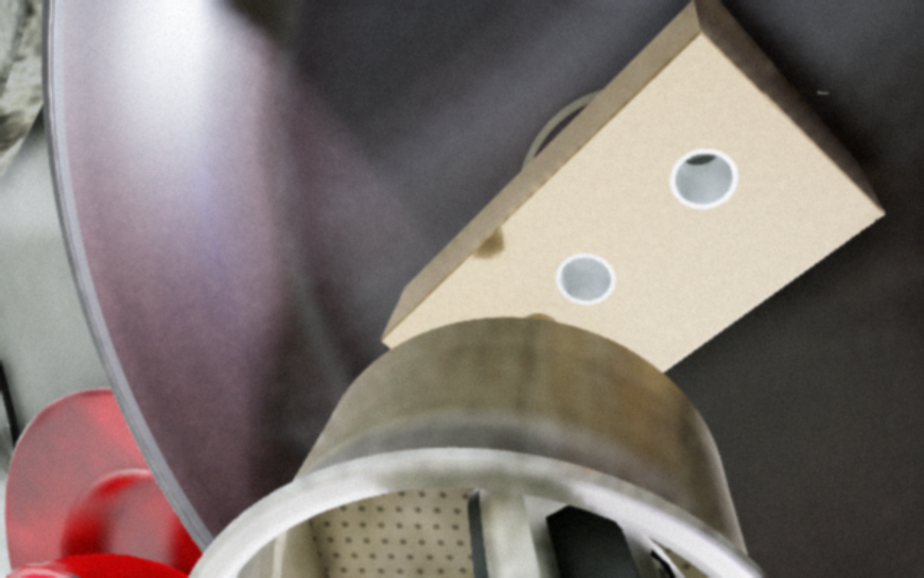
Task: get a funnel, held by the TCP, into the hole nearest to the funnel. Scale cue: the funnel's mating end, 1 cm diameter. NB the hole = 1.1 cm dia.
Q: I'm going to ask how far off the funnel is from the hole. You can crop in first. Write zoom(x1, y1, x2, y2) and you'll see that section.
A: zoom(410, 210, 660, 460)
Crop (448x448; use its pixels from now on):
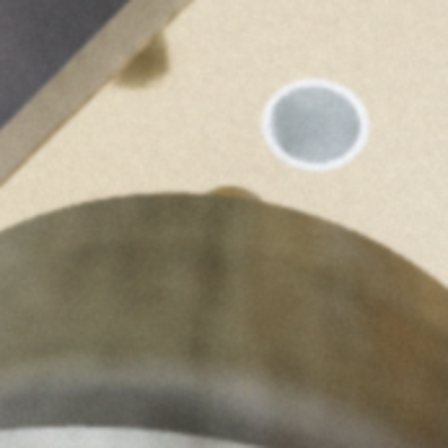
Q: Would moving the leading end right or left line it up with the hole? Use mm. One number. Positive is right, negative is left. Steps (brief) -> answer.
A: Leading end at (230, 225), hole at (314, 125)
Gap along the axis ≈ 14.8 mm
Pushed straight in, it lands at (243, 158)
Its miss has a component of 65.3 px left
Scale that way ≈ 8.16 px/mm
Offset = 65.3 / 8.16 = 8.0 mm
Answer: +8.0
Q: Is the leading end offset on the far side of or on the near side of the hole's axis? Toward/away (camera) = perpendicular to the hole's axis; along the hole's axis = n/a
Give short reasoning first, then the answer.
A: Leading end at (230, 225), hole at (314, 125)
Gap along the axis ≈ 14.8 mm
Pushed straight in, it lands at (243, 158)
Its miss has a component of 43.2 px to the far side
Scale that way ≈ 6.89 px/mm
Offset = 43.2 / 6.89 = 6.3 mm
Answer: Far side
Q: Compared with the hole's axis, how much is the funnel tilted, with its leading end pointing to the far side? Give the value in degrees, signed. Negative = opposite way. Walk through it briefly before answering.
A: If it were straight, the funnel would be seen about 35° from end-on
It's seen about 26° from end-on
Its tail end leans 35 - 26 = 9° to the near side, so its leading end points to the far side
Answer: +9
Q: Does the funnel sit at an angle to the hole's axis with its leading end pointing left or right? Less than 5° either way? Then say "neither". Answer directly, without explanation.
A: neither
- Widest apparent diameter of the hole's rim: 91 px
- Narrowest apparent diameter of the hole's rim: 77 px
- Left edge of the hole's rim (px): (269, 118)
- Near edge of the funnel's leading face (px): (235, 186)
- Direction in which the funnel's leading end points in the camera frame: [0.14, -0.38, 0.91]
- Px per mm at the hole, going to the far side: 7.0
